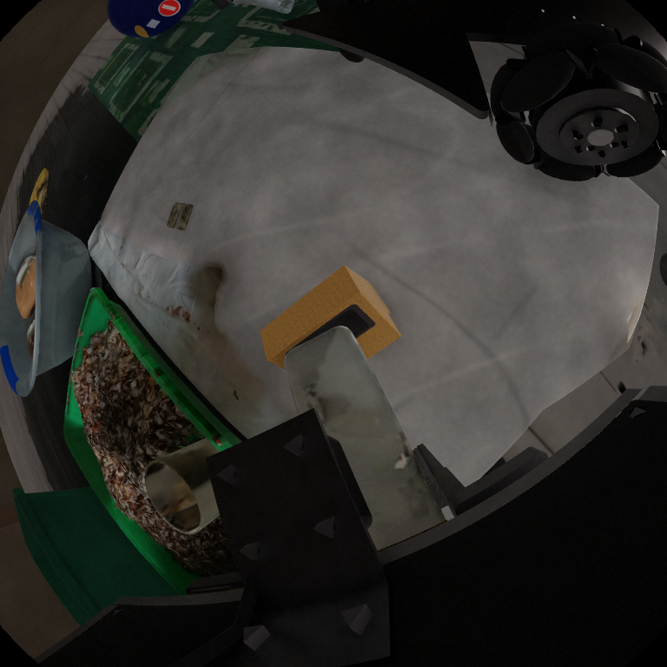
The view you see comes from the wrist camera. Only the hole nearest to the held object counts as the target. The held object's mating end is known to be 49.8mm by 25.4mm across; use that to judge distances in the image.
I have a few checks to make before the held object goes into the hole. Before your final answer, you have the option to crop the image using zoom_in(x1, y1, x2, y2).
zoom_in(160, 257, 570, 667)
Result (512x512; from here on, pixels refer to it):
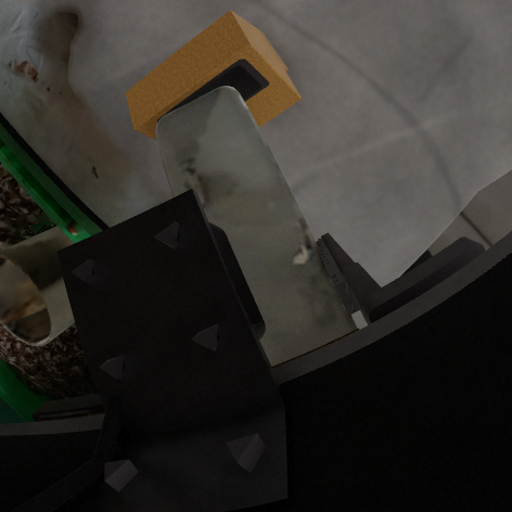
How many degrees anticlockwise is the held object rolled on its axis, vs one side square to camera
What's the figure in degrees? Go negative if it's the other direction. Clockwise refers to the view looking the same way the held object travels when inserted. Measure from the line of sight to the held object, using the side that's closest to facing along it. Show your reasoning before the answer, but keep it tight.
Across its leading end, its midline runs from (167, 128) to (231, 95)
Square to the camera, that would run from (165, 125) to (232, 98)
So it's rolled about 9° anticlockwise
So: 9
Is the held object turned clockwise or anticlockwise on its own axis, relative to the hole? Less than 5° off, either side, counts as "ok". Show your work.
Across its leading end, its midline runs from (167, 128) to (231, 95)
Matched to the hole, that would run from (172, 131) to (227, 90)
So it's rolled about 14° clockwise
So: Clockwise
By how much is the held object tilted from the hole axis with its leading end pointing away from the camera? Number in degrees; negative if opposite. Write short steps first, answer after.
Leading end at (199, 111)
50 mm back along its center line: (230, 188)
If it were straight, that would be at (228, 189)
The difference has a component of 0.3 px nearer to the camera
At about 0.84 px/mm, that's 0.3 / 0.84 = 0.4 mm
Its rear end leans asin(0.4 / 50) = 0° that way
So: 0
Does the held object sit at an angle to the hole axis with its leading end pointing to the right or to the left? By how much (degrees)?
Left, 1°
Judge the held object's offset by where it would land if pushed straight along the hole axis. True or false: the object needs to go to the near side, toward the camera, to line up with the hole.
False
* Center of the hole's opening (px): (213, 102)
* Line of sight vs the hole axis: 53°
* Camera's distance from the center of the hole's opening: 21.4 cm
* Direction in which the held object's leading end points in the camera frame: [-0.33, -0.72, 0.62]
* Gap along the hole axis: 3.8 mm
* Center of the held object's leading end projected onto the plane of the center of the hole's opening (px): (197, 106)
